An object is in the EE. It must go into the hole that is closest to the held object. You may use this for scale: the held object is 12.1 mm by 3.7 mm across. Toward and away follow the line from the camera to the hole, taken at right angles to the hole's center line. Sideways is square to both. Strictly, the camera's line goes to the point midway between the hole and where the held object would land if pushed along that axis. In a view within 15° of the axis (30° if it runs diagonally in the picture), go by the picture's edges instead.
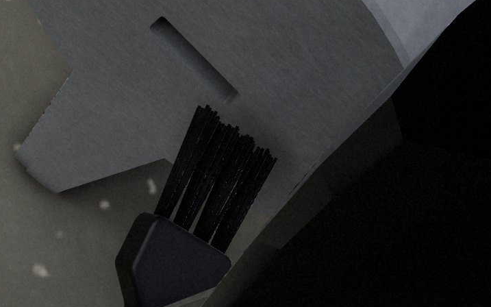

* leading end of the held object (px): x=240, y=128
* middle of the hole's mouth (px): x=195, y=61
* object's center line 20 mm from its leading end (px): x=159, y=298
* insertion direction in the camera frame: [0.57, -0.69, 0.44]
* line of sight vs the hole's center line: 60.9°
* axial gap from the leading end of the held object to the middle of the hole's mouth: 4 mm
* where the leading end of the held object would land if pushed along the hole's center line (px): x=261, y=101
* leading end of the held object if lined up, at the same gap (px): x=172, y=87
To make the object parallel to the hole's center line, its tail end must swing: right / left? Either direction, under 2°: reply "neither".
left
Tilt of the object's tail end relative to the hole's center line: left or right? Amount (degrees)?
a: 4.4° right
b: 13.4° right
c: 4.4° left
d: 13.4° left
b
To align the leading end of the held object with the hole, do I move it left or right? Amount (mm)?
left, 9 mm
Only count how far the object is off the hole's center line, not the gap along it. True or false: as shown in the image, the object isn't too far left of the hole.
True
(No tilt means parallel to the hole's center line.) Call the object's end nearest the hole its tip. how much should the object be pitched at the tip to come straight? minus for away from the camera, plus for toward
-10.7°
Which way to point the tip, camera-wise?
Away from the camera.
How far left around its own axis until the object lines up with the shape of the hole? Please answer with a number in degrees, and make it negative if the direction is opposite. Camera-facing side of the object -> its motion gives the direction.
20.2
